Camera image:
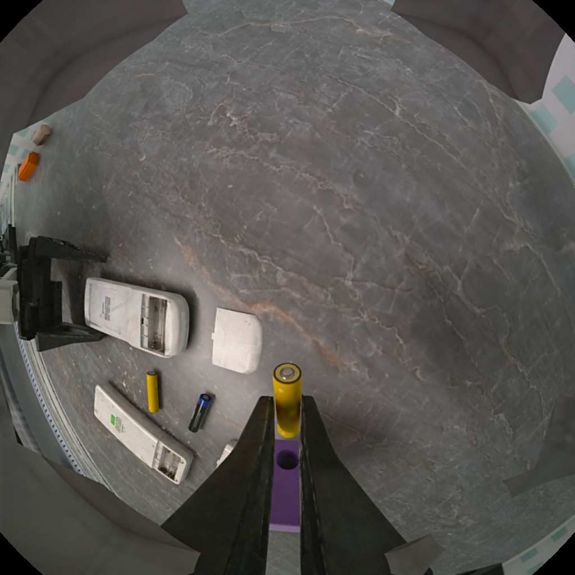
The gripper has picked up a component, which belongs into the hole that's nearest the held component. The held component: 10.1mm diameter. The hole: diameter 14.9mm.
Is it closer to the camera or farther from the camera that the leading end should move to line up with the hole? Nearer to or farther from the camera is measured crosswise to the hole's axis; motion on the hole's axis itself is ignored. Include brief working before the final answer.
Leading end at (288,429), hole at (287,459)
Gap along the axis ≈ 50.0 mm
Pushed straight in, it lands at (287,466)
Its miss has a component of 7.3 px closer to the camera
Scale that way ≈ 1.4 px/mm
Offset = 7.3 / 1.4 = 5.2 mm
Final answer: Farther
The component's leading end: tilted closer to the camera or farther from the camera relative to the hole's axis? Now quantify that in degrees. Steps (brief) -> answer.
Leading end at (288,429)
30 mm back along its center line: (287,393)
If it were straight, that would be at (289,392)
The difference has a component of 1.2 px closer to the camera
At about 2.05 px/mm, that's 1.2 / 2.05 = 0.6 mm
Its tail end leans asin(0.6 / 30) = 1° that way, so its leading end points farther from the camera
Final answer: Farther, 1°
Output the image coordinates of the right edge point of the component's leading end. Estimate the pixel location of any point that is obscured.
(299,429)
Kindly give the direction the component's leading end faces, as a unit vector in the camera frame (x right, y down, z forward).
[0.01, 0.86, 0.51]
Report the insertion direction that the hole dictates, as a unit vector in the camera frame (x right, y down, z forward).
[-0.01, 0.87, 0.50]
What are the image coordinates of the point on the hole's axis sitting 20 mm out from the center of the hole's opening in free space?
(288,446)
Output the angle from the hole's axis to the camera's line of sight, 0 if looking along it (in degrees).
22°
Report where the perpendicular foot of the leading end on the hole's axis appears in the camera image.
(288,420)
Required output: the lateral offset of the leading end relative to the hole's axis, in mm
5.2 mm
